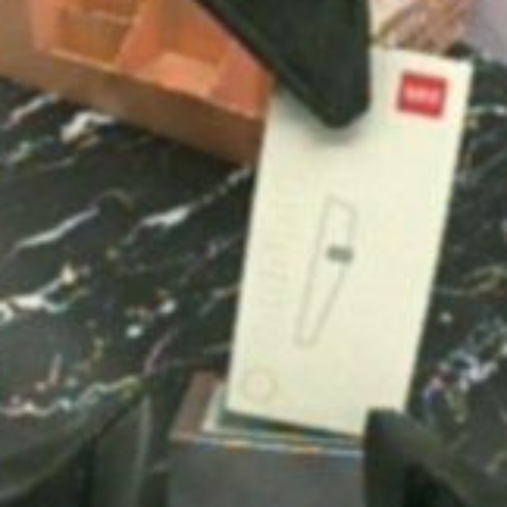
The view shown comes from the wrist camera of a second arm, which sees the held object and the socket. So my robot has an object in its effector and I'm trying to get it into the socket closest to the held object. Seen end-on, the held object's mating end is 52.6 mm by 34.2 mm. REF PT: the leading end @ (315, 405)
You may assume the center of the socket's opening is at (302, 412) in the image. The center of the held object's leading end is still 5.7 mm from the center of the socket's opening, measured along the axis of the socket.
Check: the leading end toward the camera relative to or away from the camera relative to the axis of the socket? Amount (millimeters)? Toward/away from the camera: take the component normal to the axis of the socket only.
Can't tell exactly from this view: probably between 10.0 mm toward and 1.0 mm away. A closer look or another angle would help.
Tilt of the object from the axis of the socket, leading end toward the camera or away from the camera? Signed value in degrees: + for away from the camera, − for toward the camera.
1
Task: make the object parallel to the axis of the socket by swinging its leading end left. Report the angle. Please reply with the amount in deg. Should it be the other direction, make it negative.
-3
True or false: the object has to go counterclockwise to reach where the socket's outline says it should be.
True.
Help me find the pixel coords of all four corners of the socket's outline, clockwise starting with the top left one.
(226, 385), (376, 398), (391, 443), (214, 428)
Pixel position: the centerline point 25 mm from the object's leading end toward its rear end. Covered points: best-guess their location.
(328, 333)
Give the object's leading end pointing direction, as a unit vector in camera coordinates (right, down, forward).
[-0.16, 0.95, 0.25]
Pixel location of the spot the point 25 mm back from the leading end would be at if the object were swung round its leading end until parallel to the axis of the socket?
(323, 332)
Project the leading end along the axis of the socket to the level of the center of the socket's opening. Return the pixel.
(313, 421)
